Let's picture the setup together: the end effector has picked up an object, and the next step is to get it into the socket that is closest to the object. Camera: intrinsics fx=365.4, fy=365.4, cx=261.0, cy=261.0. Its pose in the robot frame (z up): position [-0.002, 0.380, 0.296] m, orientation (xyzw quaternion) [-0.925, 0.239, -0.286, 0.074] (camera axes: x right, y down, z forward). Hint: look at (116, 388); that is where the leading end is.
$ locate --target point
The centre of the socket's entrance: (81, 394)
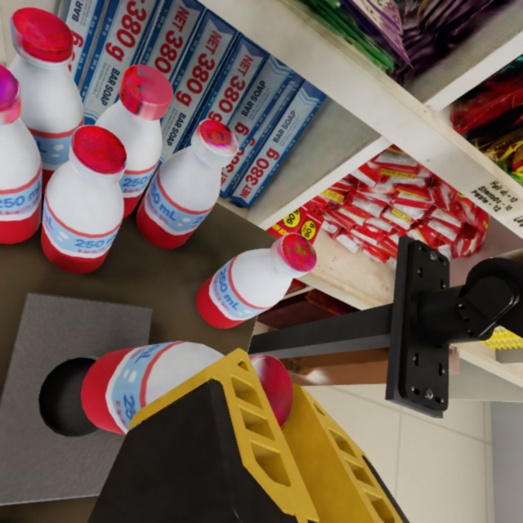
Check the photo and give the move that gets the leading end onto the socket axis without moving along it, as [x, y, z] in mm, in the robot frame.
[-17.6, 7.7, 0.0]
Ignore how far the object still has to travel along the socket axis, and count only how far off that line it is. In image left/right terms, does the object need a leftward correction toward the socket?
Yes
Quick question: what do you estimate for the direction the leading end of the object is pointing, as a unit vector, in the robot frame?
[-0.18, 0.12, -0.98]
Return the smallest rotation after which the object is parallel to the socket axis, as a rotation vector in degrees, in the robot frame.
[-7, -11, 0]
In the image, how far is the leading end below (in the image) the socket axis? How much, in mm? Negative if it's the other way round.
-3
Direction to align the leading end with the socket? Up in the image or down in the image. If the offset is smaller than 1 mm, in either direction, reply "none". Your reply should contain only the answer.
Down
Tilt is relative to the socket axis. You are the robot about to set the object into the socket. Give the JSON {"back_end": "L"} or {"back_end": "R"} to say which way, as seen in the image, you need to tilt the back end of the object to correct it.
{"back_end": "L"}
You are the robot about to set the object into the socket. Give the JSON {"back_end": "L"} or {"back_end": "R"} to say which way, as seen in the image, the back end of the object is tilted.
{"back_end": "R"}
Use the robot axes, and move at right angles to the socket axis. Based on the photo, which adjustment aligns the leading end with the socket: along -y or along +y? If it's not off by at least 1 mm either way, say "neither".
+y
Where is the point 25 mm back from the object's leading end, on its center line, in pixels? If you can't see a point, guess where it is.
(134, 389)
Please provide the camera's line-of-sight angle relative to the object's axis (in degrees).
22
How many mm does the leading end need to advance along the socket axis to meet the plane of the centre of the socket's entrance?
Hard to tell when looking along the axis: about 1 to 29 mm. A side view would settle it.
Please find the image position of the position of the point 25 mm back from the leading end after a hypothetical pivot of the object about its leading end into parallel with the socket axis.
(124, 389)
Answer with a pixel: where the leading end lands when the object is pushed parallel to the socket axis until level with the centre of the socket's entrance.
(114, 388)
